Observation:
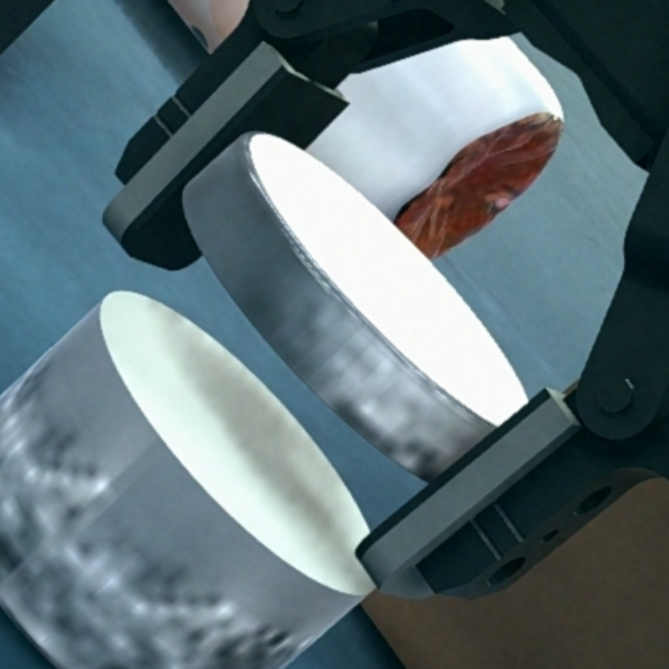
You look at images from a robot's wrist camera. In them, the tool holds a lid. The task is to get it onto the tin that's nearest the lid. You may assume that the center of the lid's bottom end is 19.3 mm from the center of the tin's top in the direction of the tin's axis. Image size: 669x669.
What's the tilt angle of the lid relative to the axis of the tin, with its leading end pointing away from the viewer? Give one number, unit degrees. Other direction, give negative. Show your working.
If it were straight, the lid would be seen about 76° from end-on
It's seen about 76° from end-on
Its rear end leans 76 - 76 = 0°
Answer: 0

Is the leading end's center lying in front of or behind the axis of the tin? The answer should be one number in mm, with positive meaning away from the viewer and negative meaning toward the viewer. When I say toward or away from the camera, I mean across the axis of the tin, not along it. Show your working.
Leading end at [331, 336], tin at [242, 440]
Gap along the axis ≈ 19.3 mm
Pushed straight on, it lands at [238, 421]
Its miss has a component of 9.5 px away from the viewer
Scale that way ≈ 1.94 px/mm
Offset = 9.5 / 1.94 = 4.9 mm
Answer: 4.9

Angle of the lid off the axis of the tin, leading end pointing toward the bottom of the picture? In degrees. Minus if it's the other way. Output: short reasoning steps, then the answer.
Leading end at [331, 336]
10 mm back along its center line: [380, 290]
If it were straight, that would be at [381, 291]
The difference has a component of 1.1 px toward the top of the picture
At about 6.88 px/mm, that's 1.1 / 6.88 = 0.2 mm
Its rear end leans asin(0.2 / 10) = 1° that way, so its leading end points toward the bottom of the picture
Answer: 1

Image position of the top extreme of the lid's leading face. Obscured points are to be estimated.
[188, 183]

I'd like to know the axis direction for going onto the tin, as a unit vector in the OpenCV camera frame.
[-0.70, 0.65, 0.30]

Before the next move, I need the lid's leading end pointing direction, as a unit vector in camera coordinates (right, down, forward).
[-0.69, 0.66, 0.29]
